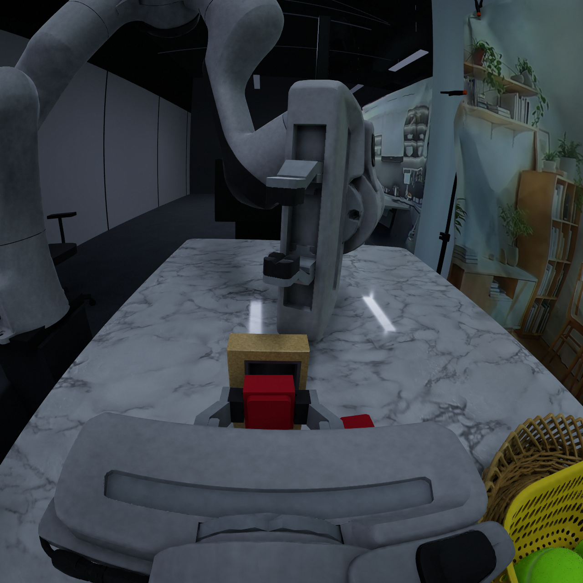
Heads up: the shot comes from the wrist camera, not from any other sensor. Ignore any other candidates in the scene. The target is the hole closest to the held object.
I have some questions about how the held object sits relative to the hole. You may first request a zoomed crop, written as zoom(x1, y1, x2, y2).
zoom(220, 340, 320, 440)
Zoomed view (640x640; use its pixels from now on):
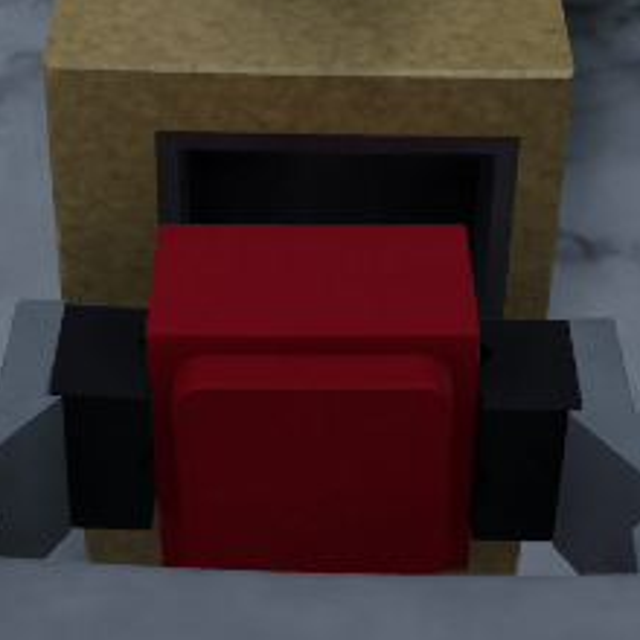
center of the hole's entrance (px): [334, 271]
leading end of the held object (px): [313, 344]
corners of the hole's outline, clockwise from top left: [178, 148], [496, 153], [477, 379], [186, 375]
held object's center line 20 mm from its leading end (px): [314, 465]
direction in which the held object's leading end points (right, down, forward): [-0.07, -0.31, 0.95]
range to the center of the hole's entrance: 22.0 cm
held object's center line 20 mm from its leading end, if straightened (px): [314, 480]
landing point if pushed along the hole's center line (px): [313, 269]
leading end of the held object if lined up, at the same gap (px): [335, 346]
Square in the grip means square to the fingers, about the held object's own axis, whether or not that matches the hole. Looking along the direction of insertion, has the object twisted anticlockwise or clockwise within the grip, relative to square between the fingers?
anticlockwise
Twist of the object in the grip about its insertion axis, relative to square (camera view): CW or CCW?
CCW
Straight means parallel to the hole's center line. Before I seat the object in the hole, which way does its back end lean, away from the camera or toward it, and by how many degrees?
Toward the camera, by 6 degrees.
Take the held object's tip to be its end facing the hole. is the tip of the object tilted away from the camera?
yes
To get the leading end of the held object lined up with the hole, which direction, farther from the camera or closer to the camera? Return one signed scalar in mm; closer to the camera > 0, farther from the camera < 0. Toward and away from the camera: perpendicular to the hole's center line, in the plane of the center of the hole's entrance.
-0.3
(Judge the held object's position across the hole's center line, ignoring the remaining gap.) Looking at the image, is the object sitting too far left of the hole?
Yes
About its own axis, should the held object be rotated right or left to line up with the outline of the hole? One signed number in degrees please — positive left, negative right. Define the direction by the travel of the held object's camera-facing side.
-1
